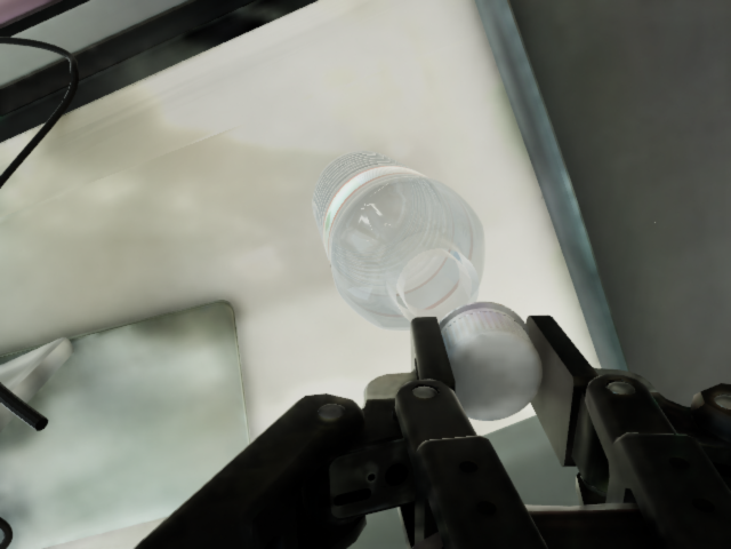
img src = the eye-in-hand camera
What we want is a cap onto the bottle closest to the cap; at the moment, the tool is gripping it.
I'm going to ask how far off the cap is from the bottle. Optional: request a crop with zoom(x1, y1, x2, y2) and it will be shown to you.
zoom(300, 190, 550, 440)
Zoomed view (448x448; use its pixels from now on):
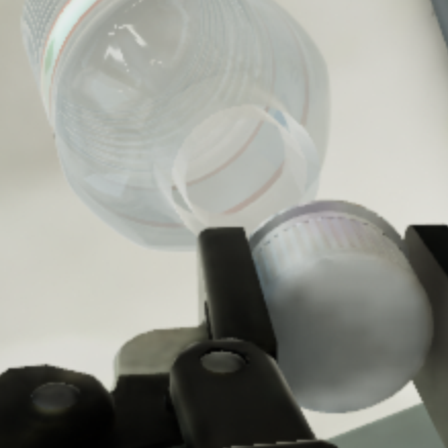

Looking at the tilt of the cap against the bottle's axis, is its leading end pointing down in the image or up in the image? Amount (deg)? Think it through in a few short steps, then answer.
Leading end at [320, 282]
10 mm back along its center line: [333, 314]
If it were straight, that would be at [342, 309]
The difference has a component of 5.1 px down in the image
At about 6.59 px/mm, that's 5.1 / 6.59 = 0.8 mm
Its rear end leans asin(0.8 / 10) = 5° that way, so its leading end points up in the image
So: up, 5 deg

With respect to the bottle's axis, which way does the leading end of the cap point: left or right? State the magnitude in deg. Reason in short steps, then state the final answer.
Leading end at [320, 282]
10 mm back along its center line: [333, 314]
If it were straight, that would be at [342, 309]
The difference has a component of 8.5 px left
At about 6.86 px/mm, that's 8.5 / 6.86 = 1.2 mm
Its rear end leans asin(1.2 / 10) = 7° that way, so its leading end points right
So: right, 7 deg

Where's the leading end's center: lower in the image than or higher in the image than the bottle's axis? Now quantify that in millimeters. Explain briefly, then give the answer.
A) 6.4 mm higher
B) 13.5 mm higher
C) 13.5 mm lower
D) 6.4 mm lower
Leading end at [320, 282], bottle at [246, 178]
Gap along the axis ≈ 33.5 mm
Pushed straight on, it lands at [262, 212]
Its miss has a component of 34.4 px down in the image
Scale that way ≈ 5.4 px/mm
Offset = 34.4 / 5.4 = 6.4 mm
So: D

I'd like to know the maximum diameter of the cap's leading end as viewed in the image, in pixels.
185 px

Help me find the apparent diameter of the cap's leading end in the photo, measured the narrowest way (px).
162 px

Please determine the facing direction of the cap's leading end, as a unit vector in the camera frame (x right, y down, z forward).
[-0.01, -0.34, 0.94]

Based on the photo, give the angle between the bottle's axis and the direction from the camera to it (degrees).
22 deg

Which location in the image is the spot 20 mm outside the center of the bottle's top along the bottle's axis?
[277, 214]
